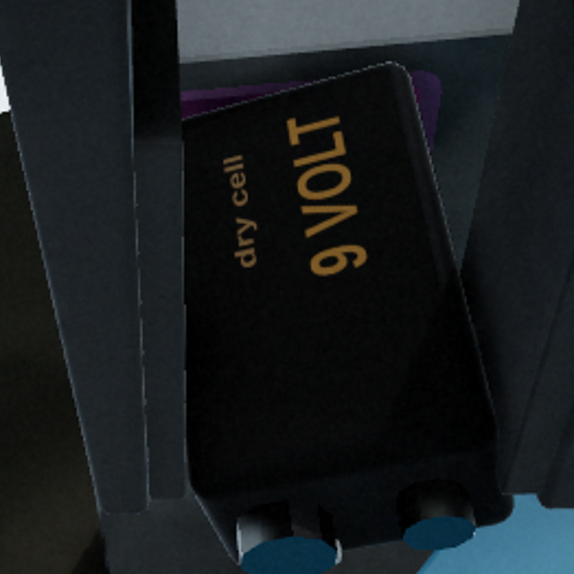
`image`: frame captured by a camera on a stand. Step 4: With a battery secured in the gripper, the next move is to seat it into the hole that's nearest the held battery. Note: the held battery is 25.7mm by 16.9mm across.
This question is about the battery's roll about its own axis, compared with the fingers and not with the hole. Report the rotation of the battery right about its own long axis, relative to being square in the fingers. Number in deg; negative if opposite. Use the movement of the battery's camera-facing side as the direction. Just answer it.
-16
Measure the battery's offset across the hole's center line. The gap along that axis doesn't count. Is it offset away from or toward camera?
Toward
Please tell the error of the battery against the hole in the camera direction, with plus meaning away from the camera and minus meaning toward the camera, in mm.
-2 mm
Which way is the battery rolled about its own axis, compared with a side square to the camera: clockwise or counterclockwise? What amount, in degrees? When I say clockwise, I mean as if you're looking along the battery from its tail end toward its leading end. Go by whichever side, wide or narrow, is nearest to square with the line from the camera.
Counterclockwise, 6°
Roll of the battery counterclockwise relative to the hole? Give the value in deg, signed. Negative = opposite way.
15
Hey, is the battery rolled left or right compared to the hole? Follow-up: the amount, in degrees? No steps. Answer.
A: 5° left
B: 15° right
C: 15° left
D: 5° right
C
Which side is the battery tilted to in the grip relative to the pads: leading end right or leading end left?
Left
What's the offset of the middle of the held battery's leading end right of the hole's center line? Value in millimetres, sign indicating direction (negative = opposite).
1
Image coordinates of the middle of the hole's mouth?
(288, 152)
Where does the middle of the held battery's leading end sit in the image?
(294, 139)
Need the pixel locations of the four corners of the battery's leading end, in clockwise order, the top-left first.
(155, 118), (402, 50), (428, 160), (199, 218)
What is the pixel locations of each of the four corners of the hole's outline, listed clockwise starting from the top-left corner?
(161, 102), (424, 79), (407, 198), (167, 217)
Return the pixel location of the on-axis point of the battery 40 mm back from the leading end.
(348, 465)
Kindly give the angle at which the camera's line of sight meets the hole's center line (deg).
46°
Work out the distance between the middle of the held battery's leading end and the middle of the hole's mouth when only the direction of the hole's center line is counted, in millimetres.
1 mm
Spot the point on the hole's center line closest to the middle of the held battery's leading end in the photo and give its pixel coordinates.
(289, 156)
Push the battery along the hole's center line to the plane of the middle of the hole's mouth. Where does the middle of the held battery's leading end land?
(293, 135)
